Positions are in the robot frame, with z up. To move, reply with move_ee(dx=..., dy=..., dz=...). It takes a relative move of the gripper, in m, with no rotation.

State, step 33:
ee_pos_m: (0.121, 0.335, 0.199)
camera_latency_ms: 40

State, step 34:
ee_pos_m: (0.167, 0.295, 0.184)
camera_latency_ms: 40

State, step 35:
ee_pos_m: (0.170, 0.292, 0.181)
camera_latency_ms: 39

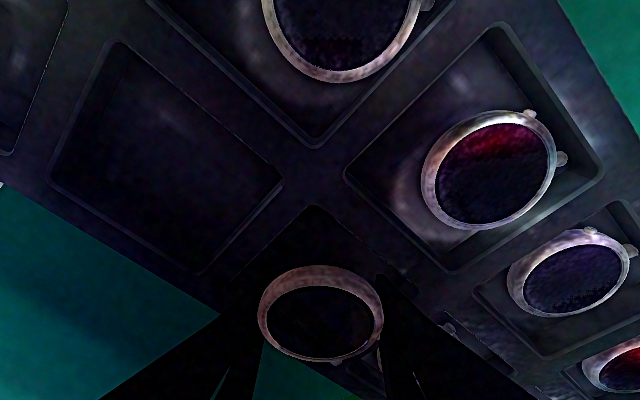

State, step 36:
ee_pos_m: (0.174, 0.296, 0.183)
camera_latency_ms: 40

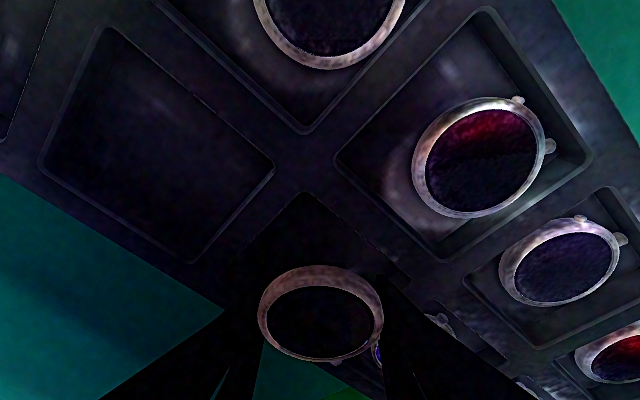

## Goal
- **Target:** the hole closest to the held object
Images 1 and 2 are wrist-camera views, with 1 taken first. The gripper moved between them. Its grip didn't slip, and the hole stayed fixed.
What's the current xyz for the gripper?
(0.174, 0.296, 0.183)

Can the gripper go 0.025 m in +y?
move_ee(dx=0.000, dy=0.025, dz=0.000)

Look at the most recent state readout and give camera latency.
40 ms

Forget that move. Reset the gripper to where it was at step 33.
move_ee(dx=-0.053, dy=0.039, dz=0.016)
